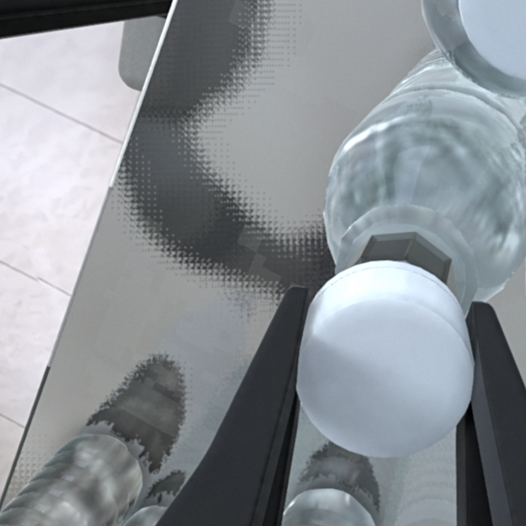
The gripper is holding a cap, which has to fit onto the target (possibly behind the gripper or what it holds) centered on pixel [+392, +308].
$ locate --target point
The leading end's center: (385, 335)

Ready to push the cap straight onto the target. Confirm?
No. Swing the cap's tail end 9° to the left and 5° away from the viewer, pivoting on its leading end. Then slide it straight on.
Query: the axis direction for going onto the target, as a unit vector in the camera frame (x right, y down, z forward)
[0.19, -0.25, 0.95]
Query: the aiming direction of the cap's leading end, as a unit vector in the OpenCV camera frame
[0.01, -0.21, 0.98]
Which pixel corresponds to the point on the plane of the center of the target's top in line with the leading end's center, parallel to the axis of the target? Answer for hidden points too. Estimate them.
(393, 311)
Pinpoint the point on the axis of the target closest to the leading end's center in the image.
(384, 332)
